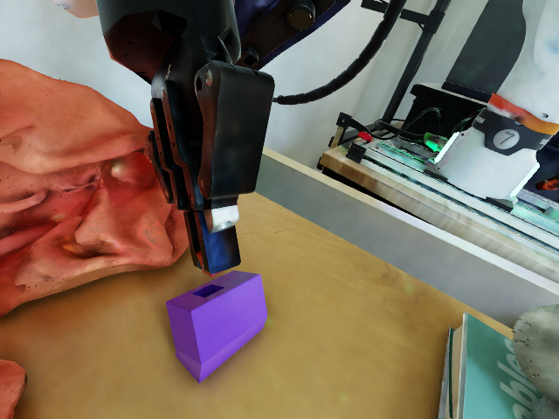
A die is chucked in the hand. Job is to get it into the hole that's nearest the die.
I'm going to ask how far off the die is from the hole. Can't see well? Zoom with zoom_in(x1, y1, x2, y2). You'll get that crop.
zoom_in(160, 210, 280, 330)
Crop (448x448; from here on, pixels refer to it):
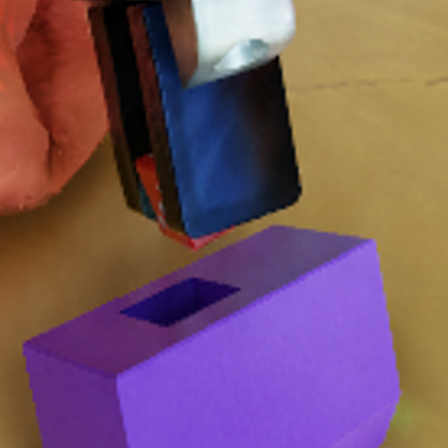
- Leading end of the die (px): [215, 221]
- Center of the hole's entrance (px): [180, 300]
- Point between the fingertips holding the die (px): [215, 207]
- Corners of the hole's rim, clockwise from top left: [116, 312], [190, 276], [243, 288], [167, 327]
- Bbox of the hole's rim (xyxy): [116, 276, 243, 327]
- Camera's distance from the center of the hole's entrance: 17.8 cm
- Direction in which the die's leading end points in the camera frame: [0.30, 0.93, 0.22]
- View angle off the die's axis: 69°
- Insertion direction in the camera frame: [0.15, 0.98, 0.10]
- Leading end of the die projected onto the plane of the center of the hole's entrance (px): [229, 297]
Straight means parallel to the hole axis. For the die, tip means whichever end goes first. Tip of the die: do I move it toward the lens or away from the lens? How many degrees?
Toward the lens, 5°
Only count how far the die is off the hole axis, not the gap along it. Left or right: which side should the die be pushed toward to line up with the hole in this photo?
left
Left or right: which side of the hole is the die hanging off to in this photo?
right
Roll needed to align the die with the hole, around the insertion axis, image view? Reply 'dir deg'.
ccw 13
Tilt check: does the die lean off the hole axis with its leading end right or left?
Right
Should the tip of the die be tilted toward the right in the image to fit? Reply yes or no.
no
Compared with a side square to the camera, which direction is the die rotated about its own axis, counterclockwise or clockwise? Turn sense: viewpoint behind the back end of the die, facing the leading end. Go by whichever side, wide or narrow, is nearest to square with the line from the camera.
Counterclockwise
